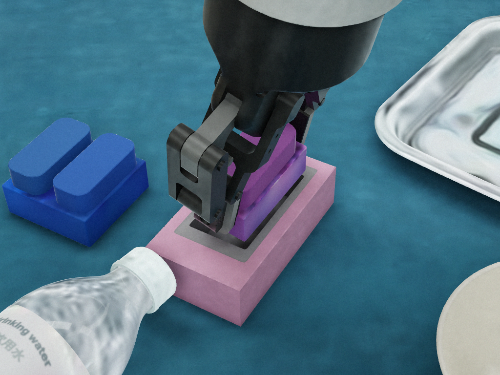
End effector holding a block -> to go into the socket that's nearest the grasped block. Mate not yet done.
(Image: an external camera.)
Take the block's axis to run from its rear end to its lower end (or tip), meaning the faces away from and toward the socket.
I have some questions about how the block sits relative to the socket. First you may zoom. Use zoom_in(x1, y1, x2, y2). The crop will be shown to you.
zoom_in(150, 130, 350, 330)
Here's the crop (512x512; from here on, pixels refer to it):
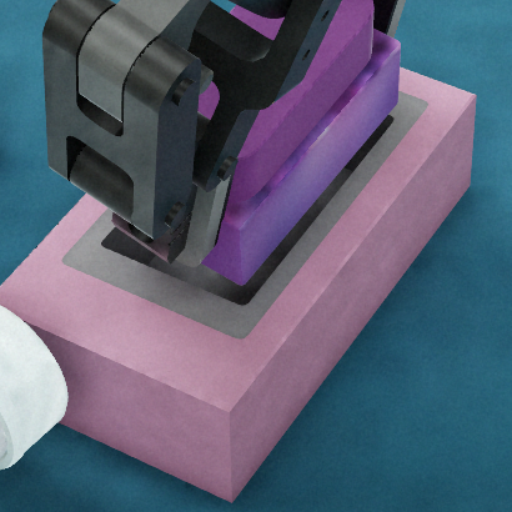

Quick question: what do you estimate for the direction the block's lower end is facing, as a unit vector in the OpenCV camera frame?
[0.01, 0.63, 0.78]

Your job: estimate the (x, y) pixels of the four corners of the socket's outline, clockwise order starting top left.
(259, 65), (397, 118), (244, 307), (98, 245)

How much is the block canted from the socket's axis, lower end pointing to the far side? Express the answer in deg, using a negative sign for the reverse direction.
8

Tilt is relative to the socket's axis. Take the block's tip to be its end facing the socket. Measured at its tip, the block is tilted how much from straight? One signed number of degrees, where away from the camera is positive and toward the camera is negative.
+8°

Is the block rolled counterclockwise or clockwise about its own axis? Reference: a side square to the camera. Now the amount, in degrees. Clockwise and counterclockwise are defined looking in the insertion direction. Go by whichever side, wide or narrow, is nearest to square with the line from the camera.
clockwise, 35°

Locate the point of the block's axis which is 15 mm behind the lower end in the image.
(265, 118)

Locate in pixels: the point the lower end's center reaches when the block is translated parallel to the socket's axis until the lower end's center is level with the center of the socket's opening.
(266, 178)

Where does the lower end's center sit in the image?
(266, 162)

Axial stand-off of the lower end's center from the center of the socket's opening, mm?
5 mm

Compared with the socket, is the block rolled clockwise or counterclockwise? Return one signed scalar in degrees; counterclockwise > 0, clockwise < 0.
-4

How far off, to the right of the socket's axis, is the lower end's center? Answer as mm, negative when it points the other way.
3

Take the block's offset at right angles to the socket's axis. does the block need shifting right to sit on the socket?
no

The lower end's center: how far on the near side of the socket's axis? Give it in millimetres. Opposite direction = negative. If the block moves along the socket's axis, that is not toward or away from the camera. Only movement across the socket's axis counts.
0

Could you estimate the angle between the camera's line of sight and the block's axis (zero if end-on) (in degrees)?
39°

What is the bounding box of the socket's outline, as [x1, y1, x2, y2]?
[98, 65, 397, 307]

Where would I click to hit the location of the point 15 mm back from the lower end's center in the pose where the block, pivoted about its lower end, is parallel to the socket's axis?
(265, 111)

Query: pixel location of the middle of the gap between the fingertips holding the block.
(256, 125)

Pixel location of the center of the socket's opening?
(252, 179)

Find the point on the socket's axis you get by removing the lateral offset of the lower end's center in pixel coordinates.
(252, 163)
